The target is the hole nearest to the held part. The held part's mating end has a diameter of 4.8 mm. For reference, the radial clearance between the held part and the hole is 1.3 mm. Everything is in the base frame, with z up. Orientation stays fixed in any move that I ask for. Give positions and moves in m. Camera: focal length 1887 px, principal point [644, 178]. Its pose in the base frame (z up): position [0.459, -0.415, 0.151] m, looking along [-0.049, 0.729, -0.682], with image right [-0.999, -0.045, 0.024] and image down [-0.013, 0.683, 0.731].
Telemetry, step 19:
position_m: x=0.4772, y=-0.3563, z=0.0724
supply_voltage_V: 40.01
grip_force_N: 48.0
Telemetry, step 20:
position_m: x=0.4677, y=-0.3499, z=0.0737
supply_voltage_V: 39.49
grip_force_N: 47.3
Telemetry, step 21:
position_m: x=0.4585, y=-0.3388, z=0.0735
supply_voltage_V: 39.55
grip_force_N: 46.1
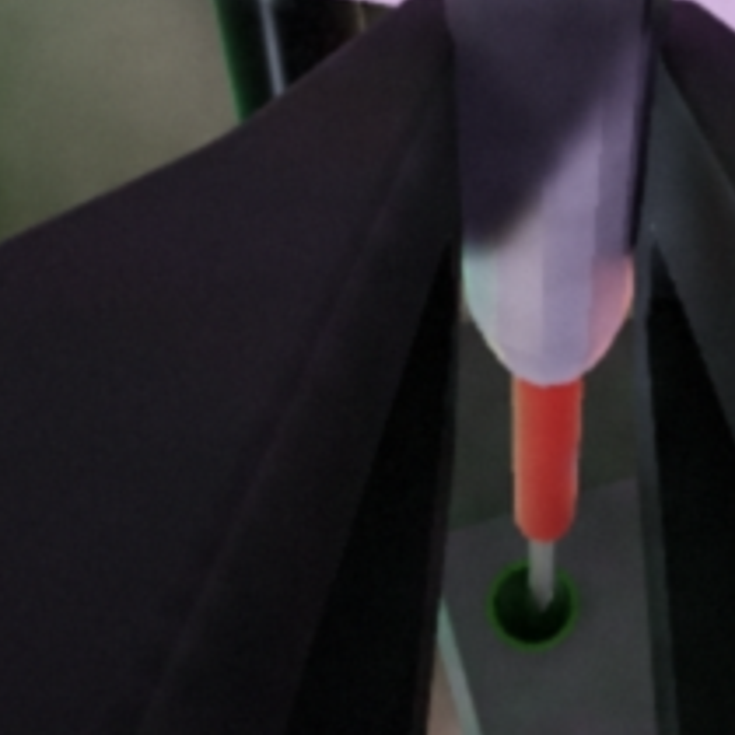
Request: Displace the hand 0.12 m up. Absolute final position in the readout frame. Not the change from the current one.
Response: x=0.4585, y=-0.3388, z=0.1935

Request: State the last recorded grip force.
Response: 46.1 N

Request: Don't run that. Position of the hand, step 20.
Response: x=0.4677, y=-0.3499, z=0.0737
